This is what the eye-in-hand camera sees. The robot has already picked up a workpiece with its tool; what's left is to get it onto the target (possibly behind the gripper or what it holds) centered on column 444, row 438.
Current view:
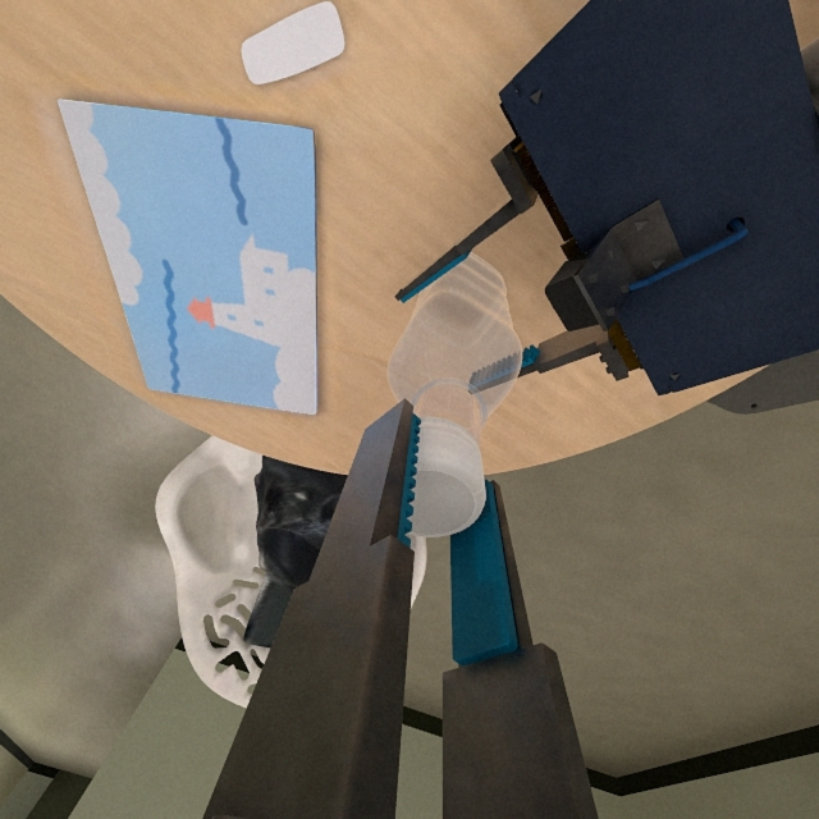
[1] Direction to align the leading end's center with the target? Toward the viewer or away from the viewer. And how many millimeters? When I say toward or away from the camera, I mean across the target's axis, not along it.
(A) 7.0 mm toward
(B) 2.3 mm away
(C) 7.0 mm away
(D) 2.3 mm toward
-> C
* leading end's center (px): (429, 453)
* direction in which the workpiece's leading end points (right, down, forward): [0.07, -0.56, 0.83]
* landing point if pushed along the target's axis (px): (434, 421)
